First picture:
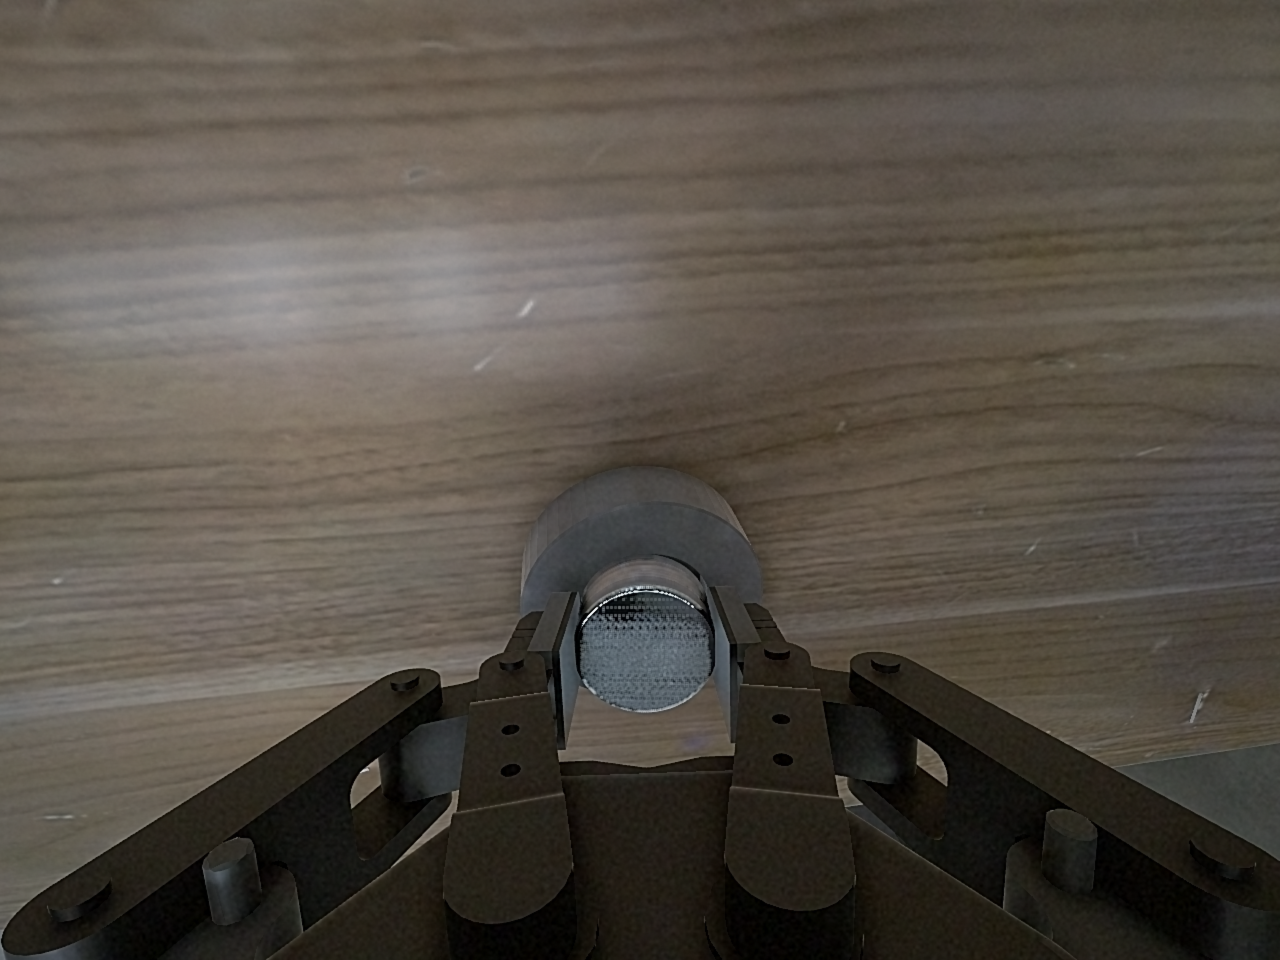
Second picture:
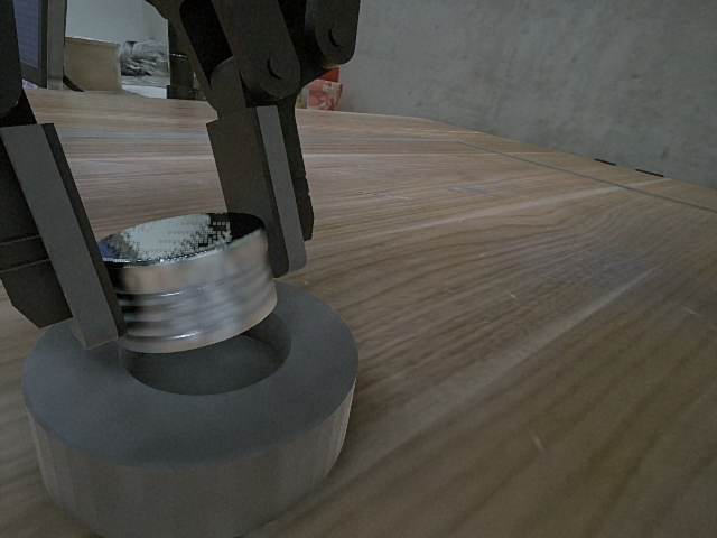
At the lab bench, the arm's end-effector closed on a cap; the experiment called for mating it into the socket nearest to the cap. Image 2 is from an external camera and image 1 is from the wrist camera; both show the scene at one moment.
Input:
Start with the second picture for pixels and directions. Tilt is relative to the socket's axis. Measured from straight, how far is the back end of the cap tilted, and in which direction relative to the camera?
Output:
8°, away from the camera
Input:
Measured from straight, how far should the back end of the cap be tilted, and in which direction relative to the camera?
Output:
8°, toward the camera
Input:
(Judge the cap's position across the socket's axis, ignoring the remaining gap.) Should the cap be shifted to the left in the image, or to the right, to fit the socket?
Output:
It should be shifted to the right.
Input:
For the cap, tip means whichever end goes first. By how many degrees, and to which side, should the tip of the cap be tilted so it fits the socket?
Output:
12° to the left
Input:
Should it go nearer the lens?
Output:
Yes
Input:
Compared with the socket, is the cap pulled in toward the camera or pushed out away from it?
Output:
Pushed out
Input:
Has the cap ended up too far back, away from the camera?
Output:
Yes
